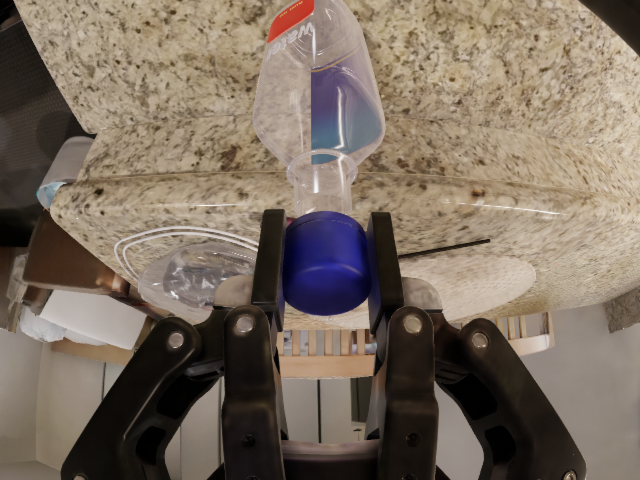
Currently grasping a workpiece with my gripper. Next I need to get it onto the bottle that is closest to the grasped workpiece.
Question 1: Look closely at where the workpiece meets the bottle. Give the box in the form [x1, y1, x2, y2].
[250, 120, 470, 340]
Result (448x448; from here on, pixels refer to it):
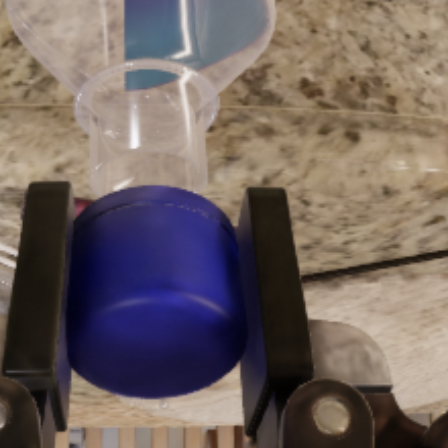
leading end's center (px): x=151, y=249
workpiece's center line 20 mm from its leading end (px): x=154, y=339
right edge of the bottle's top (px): x=208, y=179
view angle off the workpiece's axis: 46 degrees
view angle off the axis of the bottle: 58 degrees
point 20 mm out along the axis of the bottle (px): x=150, y=267
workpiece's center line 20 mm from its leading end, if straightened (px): x=154, y=356
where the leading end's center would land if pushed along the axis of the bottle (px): x=148, y=149

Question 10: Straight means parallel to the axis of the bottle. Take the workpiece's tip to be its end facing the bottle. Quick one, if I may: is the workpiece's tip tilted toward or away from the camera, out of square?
Away

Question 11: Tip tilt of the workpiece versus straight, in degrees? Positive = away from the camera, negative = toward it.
+17°

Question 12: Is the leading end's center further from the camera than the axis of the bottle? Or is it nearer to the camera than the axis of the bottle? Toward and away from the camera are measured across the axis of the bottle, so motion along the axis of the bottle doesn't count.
nearer

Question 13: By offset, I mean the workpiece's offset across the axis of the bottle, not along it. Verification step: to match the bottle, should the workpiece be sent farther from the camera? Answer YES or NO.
YES
